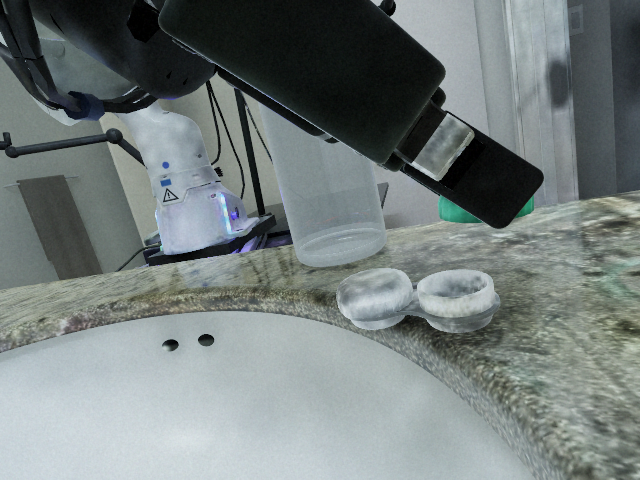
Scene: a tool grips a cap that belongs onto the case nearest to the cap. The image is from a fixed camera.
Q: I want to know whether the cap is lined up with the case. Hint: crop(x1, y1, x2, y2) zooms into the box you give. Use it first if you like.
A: crop(370, 130, 610, 370)
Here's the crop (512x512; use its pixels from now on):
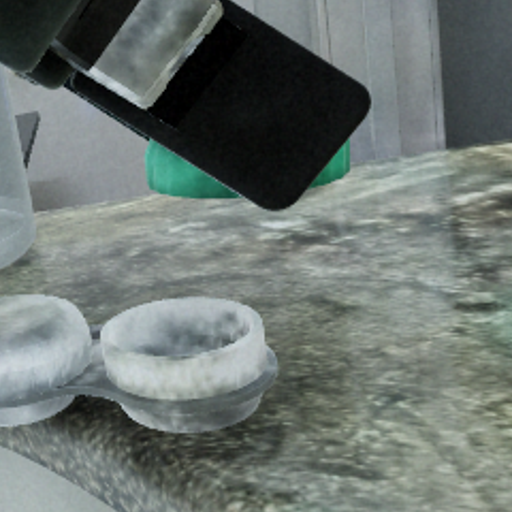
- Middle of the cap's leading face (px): (243, 177)
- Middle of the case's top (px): (178, 325)
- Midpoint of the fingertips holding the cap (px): (283, 144)
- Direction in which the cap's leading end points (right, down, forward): [0.16, 0.96, 0.23]
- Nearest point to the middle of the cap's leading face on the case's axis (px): (159, 201)
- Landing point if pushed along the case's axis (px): (259, 299)
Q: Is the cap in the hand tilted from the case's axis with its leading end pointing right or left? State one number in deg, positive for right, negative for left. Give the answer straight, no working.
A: -3
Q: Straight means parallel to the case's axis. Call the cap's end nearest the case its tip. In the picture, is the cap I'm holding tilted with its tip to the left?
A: Yes
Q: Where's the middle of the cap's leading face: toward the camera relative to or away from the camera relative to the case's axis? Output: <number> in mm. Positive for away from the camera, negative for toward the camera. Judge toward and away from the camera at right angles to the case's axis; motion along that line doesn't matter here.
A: 9
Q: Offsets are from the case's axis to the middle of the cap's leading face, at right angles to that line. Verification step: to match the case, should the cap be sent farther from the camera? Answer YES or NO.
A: NO
